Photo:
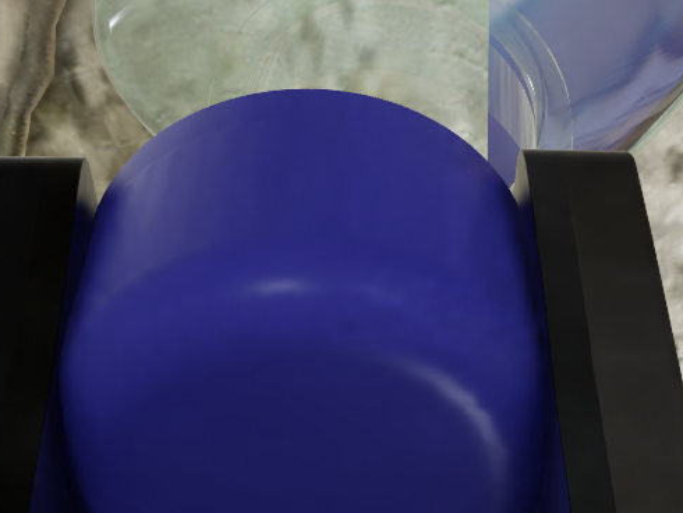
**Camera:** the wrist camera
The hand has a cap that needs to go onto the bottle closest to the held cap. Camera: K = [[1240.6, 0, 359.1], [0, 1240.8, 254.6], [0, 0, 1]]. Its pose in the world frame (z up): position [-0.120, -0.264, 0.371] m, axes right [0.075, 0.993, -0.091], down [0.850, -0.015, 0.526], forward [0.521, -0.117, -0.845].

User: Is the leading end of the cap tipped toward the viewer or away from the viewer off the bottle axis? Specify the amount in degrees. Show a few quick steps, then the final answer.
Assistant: Leading end at [310, 282]
20 mm back along its center line: [303, 493]
If it were straight, that would be at [266, 473]
The difference has a component of 14.9 px away from the viewer
At about 12.99 px/mm, that's 14.9 / 12.99 = 1.1 mm
Its back end leans asin(1.1 / 20) = 3° that way, so its leading end points toward the viewer
So: 3° toward
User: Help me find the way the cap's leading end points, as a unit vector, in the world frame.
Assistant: [-0.08, -0.10, -0.99]
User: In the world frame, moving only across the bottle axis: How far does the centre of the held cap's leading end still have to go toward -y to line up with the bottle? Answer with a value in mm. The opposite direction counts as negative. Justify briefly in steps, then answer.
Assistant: Move to the right ≈ 3.8 mm, along [0.24, 0.97, 0.00]
Move away from the viewer ≈ -0.2 mm, along [0.97, -0.24, 0.00]
y: 3.8 × 0.97 + -0.2 × -0.24 = 3.7 mm
So: -3.7
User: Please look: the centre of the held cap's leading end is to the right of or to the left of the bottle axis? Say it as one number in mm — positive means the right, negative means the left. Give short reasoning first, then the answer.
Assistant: Leading end at [310, 282], bottle at [374, 223]
Gap along the axis ≈ 9.4 mm
Pushed straight on, it lands at [325, 215]
Its miss has a component of 49.2 px to the left
Scale that way ≈ 13.01 px/mm
Offset = 49.2 / 13.01 = 3.8 mm
So: -3.8
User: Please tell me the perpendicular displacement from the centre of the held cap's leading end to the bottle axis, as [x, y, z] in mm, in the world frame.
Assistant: [0.8, 3.7, 0.0]
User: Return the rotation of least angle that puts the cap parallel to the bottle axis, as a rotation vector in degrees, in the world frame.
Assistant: [6, -5, 0]
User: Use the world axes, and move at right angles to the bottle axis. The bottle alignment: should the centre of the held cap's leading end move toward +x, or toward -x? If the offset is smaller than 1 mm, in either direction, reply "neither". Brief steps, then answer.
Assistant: Move to the right ≈ 3.8 mm, along [0.24, 0.97, 0.00]
Move away from the viewer ≈ -0.2 mm, along [0.97, -0.24, 0.00]
x: 3.8 × 0.24 + -0.2 × 0.97 = 0.7 mm
So: neither
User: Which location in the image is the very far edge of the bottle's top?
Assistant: [346, 354]
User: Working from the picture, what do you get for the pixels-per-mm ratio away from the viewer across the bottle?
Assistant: 11.2
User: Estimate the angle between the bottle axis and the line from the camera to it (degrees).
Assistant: 31
